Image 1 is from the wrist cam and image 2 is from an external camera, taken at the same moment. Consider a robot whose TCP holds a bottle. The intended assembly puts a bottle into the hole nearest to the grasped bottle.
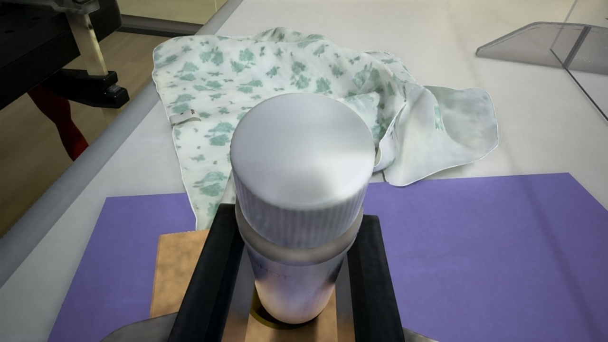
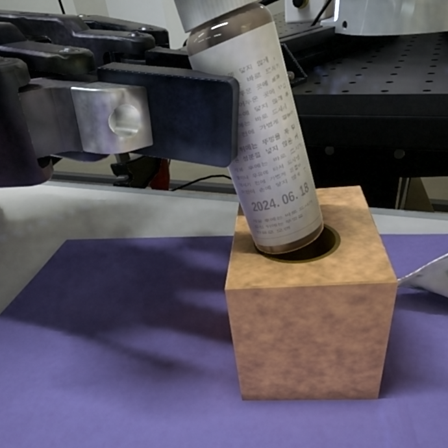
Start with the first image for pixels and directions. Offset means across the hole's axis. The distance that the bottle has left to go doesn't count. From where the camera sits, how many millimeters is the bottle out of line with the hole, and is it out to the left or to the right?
3 mm, to the right
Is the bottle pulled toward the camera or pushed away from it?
pulled
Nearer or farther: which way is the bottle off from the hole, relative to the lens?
Nearer
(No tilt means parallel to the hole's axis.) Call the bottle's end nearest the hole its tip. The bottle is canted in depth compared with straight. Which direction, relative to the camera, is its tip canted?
Away from the camera
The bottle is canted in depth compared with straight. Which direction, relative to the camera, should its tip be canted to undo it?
Toward the camera
